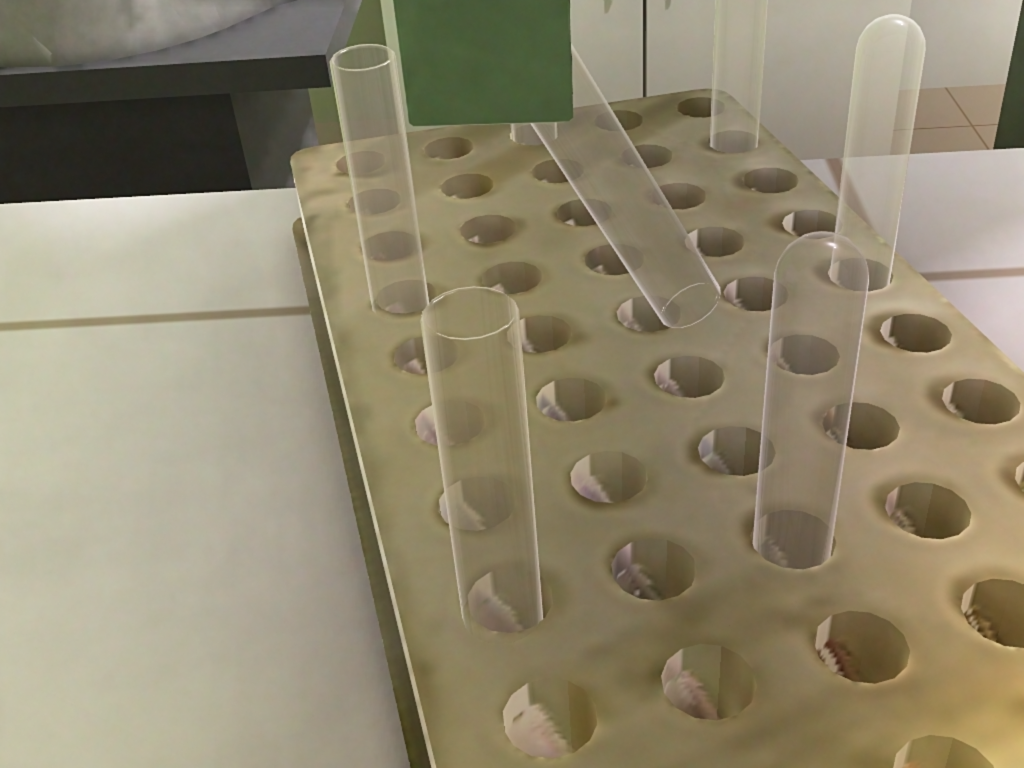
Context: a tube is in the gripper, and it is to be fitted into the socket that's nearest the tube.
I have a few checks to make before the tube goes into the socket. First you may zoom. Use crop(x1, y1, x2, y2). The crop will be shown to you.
crop(430, 60, 860, 490)
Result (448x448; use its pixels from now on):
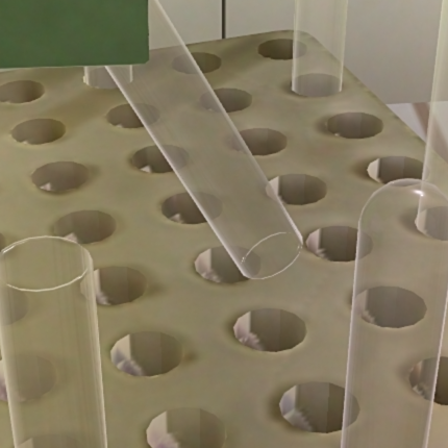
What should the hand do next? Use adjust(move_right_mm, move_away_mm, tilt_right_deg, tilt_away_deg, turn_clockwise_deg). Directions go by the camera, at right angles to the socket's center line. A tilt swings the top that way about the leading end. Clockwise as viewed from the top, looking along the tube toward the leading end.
adjust(0.1, -0.5, 28, 5, 0)
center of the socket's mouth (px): (270, 329)
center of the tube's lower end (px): (272, 255)
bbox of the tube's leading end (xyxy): [241, 231, 304, 280]
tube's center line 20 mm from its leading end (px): (213, 164)
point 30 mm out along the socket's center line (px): (275, 174)
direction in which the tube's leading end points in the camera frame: [0.53, 0.66, 0.53]
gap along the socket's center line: 15 mm
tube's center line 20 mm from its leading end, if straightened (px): (275, 145)
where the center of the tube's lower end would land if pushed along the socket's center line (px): (269, 327)
